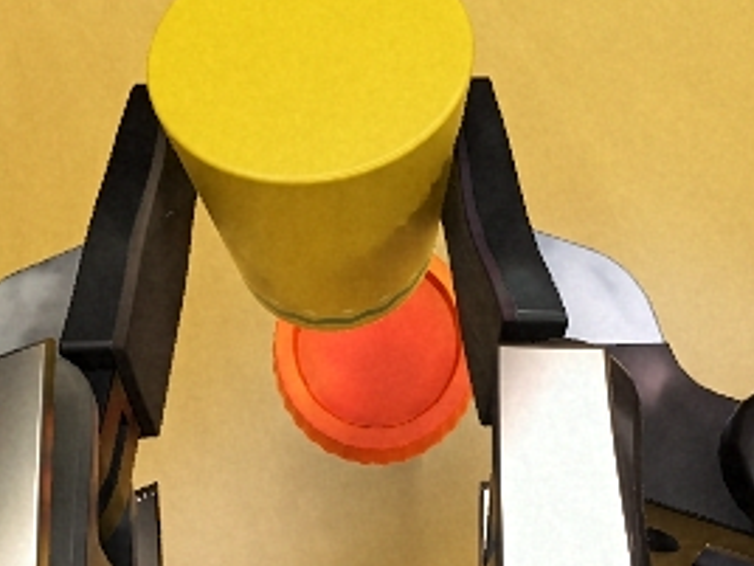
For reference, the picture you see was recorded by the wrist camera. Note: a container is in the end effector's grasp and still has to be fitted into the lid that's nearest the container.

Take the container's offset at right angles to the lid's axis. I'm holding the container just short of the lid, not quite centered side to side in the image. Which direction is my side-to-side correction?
Rightward.
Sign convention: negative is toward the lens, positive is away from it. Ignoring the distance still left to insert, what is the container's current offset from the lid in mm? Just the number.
-6.7
